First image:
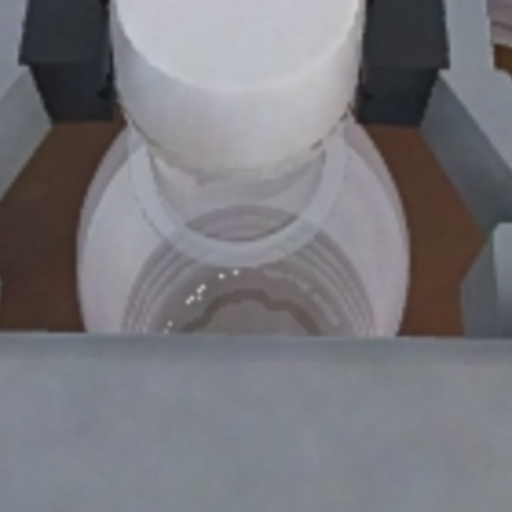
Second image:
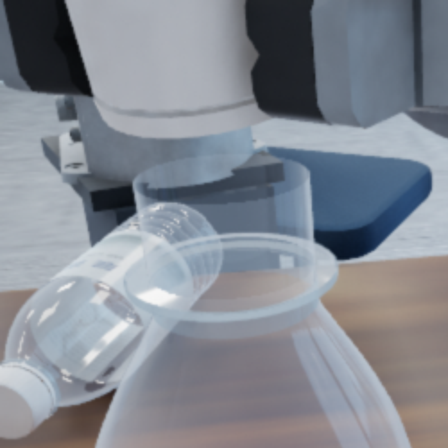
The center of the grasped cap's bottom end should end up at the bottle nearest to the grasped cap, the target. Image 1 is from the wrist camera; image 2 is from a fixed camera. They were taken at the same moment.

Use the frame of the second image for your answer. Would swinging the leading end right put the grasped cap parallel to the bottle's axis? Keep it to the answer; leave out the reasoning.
No

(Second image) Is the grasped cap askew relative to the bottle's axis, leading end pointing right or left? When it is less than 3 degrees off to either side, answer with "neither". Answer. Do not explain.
Right

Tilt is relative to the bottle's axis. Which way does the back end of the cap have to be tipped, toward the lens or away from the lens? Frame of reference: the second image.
Away from the lens

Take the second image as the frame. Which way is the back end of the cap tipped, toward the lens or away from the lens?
Toward the lens
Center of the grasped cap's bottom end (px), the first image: [237, 73]
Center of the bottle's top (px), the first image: [237, 147]
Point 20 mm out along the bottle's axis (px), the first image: [234, 94]
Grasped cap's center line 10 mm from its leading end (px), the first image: [237, 26]
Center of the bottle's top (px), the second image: [233, 265]
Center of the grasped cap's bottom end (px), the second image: [210, 94]
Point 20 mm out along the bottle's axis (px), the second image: [219, 140]
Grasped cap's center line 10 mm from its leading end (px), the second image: [193, 25]
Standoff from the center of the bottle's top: 0.027 m
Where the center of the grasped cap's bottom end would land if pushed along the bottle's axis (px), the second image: [230, 265]
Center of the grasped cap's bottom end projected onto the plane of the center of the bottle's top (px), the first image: [241, 146]
